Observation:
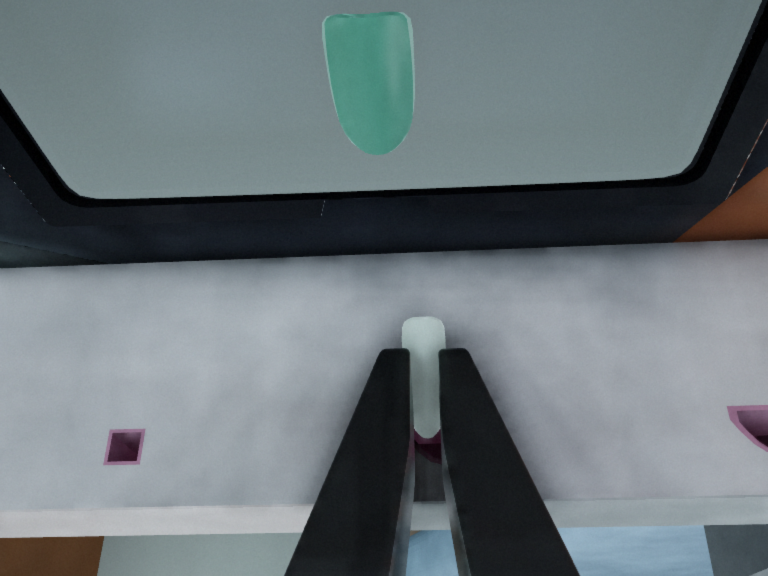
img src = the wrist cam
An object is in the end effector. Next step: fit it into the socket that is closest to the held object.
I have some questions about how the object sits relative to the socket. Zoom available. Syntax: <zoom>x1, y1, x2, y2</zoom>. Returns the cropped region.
<zoom>300, 230, 540, 470</zoom>
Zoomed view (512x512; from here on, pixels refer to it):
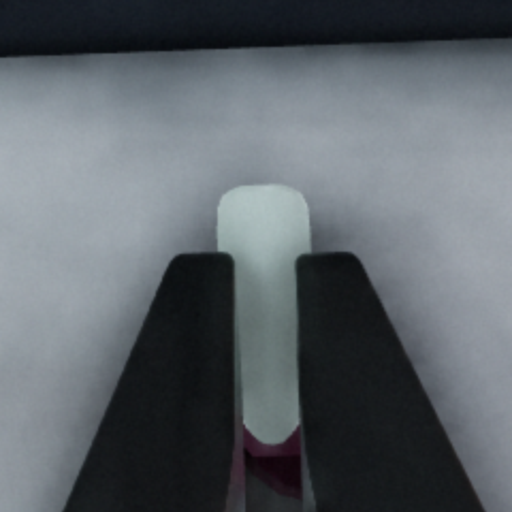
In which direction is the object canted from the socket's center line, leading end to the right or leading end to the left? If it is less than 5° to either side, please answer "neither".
neither
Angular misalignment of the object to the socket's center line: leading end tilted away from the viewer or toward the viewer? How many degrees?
toward, 25°
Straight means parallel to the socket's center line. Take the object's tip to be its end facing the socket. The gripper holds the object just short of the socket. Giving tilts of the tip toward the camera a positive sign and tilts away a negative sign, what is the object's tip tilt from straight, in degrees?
+25°
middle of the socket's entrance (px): (306, 445)
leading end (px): (272, 439)
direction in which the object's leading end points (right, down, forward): [0.06, 0.82, 0.57]
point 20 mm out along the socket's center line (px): (306, 331)
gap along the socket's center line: 1 mm
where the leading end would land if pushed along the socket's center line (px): (272, 445)
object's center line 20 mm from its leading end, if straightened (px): (266, 323)
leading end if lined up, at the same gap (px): (306, 440)
